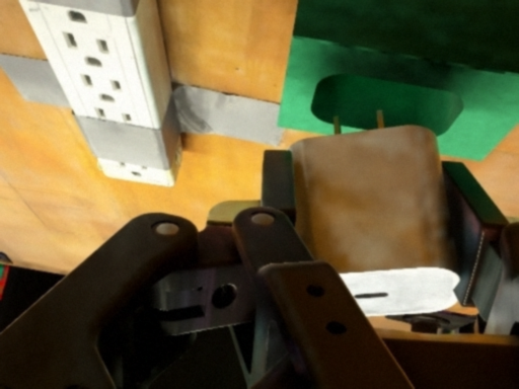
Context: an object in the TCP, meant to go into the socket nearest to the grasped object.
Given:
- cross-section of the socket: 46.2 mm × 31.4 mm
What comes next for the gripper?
Swing the object's tail end 8° to the left and 11° further from the camera, pivoting on its leading end. Roll it 18° clockwise, as seen from its tail end. Shift the object 8 mm to the right and 12 mm further from the camera. Then slide it straight in.

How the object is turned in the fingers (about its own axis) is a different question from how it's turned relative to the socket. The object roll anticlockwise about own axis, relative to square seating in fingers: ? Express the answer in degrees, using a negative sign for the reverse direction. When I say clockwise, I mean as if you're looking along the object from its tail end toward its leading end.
+17

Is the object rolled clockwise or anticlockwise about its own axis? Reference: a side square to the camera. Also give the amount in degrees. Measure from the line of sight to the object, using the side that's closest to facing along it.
Anticlockwise, 3°
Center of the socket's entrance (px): [384, 108]
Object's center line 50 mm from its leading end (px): [369, 267]
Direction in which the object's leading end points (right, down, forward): [0.03, -0.84, 0.55]
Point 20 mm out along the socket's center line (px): [378, 164]
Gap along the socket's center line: 11 mm
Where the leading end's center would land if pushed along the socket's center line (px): [361, 86]
